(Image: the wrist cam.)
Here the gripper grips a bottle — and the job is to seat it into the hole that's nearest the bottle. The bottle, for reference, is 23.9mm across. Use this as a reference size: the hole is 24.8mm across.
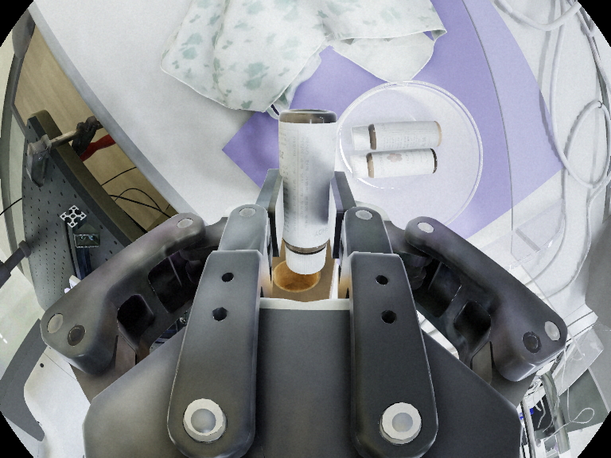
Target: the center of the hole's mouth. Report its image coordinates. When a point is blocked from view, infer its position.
[296, 274]
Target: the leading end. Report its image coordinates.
[305, 262]
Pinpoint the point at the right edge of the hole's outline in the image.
[318, 273]
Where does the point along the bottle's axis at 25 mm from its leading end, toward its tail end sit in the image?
[306, 222]
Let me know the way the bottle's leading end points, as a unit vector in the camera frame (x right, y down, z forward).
[-0.01, 0.84, 0.54]
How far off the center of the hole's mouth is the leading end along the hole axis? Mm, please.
7.8 mm
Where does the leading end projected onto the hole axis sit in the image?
[295, 263]
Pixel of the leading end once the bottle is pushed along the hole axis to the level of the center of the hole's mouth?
[305, 272]
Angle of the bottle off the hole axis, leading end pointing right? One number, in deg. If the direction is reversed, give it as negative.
-1.4
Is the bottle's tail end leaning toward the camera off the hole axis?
No
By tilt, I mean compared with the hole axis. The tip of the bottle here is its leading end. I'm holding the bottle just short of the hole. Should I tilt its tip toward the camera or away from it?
Away from the camera.
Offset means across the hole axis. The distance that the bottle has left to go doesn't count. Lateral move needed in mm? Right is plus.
-5.2 mm
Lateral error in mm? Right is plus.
5.2 mm
